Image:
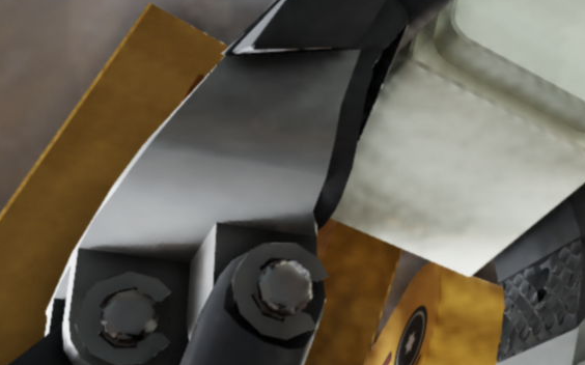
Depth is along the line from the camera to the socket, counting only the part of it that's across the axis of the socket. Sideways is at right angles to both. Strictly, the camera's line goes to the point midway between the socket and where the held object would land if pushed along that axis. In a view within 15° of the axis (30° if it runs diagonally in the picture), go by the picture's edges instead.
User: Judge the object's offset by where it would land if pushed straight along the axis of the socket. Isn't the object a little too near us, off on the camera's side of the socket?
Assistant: No

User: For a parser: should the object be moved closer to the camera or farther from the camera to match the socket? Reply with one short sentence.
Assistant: It should be moved closer to the camera.

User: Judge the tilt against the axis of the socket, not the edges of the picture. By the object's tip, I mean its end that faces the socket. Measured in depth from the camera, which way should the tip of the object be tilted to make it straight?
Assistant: Away from the camera

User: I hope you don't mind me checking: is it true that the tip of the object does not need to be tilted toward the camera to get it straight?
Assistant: Yes

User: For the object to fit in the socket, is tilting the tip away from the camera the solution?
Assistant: Yes

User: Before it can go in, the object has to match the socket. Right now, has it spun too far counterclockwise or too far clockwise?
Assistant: counterclockwise

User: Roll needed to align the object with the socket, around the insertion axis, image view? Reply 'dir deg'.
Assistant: cw 2.8

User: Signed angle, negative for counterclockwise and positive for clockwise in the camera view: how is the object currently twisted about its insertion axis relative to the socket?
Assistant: -2.8°

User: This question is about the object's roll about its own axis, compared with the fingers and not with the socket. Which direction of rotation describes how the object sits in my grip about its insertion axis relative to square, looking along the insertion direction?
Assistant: Clockwise

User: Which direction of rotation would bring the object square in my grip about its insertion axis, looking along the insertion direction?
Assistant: Counterclockwise

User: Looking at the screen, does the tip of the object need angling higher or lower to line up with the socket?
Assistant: Higher

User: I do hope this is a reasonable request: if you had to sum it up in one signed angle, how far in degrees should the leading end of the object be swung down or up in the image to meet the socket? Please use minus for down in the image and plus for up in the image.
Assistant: +4.8°

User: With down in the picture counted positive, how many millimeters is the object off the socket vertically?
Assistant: 16 mm
